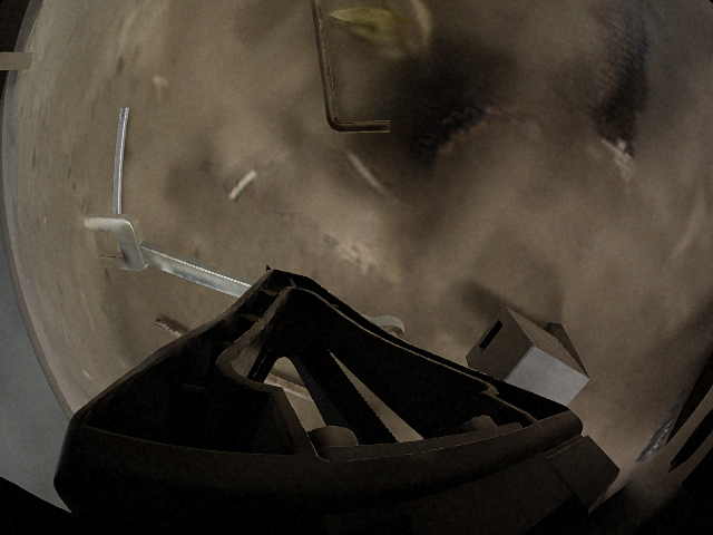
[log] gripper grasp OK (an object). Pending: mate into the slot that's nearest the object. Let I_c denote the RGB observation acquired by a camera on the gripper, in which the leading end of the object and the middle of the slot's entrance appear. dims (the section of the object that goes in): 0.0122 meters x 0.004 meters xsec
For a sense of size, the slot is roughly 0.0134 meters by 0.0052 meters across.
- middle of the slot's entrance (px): (490, 336)
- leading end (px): (401, 337)
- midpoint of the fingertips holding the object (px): (283, 298)
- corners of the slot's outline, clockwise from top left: (499, 319), (503, 325), (481, 353), (478, 346)
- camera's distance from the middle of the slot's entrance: 11.8 cm
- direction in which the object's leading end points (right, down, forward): [0.91, 0.32, 0.28]
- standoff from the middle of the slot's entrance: 32.0 mm
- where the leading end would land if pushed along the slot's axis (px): (475, 374)
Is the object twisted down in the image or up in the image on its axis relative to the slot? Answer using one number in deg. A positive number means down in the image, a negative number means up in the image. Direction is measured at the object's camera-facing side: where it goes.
15
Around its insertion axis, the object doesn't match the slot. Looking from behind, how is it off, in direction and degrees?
Clockwise by 15°
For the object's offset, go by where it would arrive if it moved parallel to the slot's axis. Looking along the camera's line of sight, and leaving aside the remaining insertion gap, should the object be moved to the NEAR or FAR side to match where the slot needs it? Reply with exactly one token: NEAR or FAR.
FAR
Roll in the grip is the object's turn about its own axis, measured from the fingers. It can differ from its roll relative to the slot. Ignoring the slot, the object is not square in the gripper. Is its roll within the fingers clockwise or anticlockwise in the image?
Clockwise
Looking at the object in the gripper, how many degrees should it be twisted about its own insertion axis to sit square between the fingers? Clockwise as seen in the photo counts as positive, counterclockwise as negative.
-16°
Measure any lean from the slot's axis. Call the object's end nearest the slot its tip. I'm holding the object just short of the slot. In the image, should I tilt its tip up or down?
Down
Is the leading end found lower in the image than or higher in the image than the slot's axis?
lower
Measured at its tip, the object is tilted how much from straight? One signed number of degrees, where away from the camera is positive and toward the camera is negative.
+14°
